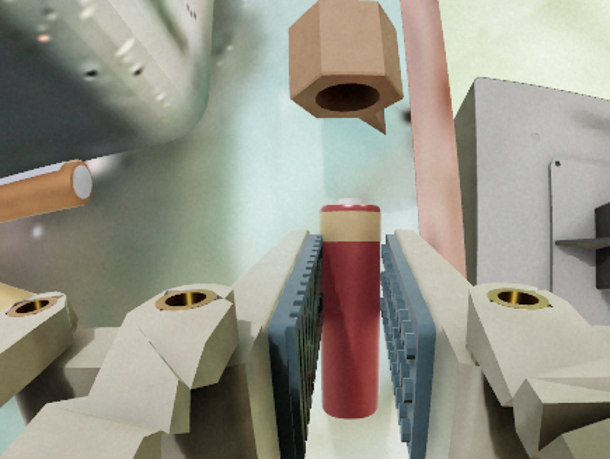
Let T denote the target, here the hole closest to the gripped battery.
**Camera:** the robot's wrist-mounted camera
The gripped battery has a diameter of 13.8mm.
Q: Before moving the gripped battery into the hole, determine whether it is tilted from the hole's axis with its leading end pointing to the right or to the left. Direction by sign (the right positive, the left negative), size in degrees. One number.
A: 4
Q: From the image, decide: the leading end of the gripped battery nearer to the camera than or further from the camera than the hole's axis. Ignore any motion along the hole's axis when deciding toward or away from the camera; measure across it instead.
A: Further
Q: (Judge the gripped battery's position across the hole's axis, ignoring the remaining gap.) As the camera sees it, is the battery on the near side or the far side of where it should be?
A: the far side
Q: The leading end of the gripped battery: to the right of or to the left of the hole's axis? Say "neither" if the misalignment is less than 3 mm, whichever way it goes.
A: neither
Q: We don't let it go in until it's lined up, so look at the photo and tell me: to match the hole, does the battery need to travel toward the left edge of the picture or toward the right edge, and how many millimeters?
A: Toward the right edge, 1 mm
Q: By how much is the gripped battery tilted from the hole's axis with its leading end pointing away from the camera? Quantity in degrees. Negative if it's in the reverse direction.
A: -10
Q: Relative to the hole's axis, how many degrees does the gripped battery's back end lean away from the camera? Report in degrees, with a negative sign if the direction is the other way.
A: 10
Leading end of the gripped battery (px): [350, 199]
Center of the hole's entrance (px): [347, 98]
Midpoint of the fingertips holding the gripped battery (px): [351, 277]
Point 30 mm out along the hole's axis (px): [355, 222]
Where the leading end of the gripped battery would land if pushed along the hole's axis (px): [344, 105]
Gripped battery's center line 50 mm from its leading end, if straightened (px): [365, 420]
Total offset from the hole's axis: 4 mm
